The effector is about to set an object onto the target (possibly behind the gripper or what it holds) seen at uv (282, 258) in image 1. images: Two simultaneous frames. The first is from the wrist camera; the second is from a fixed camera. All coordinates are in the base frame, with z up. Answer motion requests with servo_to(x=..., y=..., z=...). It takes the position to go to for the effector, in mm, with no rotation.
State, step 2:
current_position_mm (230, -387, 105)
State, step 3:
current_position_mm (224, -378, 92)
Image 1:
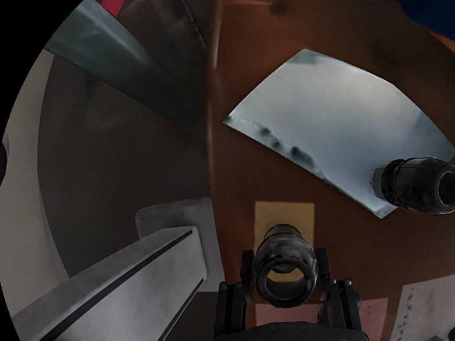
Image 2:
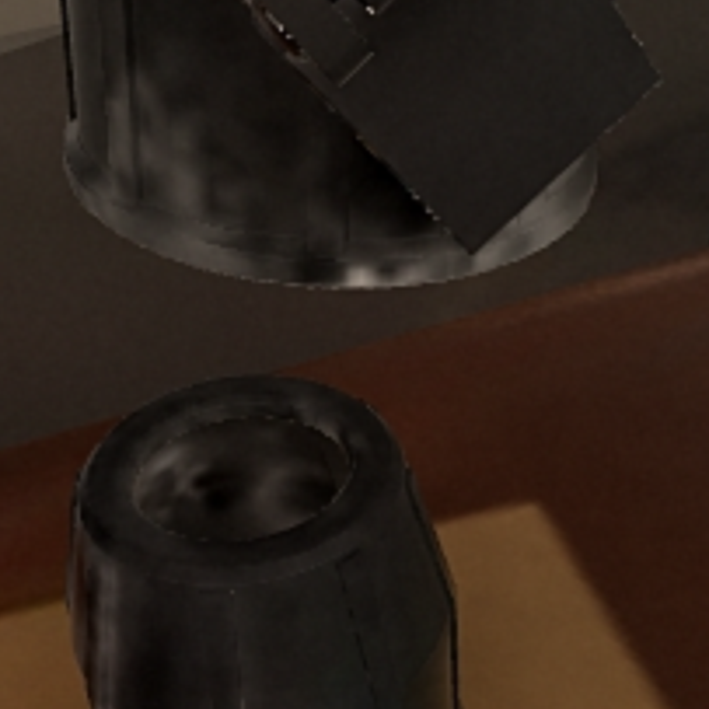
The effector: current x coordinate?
224
